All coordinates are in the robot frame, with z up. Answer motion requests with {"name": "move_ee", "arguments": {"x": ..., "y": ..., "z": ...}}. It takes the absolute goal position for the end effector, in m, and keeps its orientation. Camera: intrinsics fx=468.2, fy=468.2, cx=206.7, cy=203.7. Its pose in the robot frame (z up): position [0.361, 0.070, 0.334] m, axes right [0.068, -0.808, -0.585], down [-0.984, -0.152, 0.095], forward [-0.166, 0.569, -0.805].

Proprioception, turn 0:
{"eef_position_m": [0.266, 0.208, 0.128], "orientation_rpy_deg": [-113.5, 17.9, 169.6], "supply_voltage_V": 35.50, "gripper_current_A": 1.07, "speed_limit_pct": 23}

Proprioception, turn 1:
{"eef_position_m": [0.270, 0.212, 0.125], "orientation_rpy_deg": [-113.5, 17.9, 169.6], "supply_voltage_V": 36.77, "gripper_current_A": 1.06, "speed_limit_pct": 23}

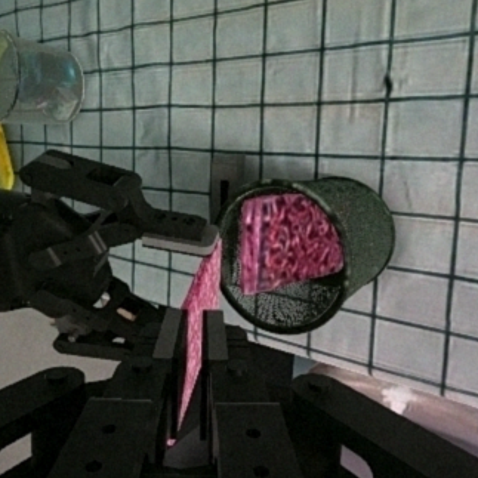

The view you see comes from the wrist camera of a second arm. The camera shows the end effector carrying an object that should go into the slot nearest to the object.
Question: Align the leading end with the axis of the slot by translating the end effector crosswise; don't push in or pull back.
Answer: {"name": "move_ee", "arguments": {"x": 0.282, "y": 0.209, "z": 0.125}}
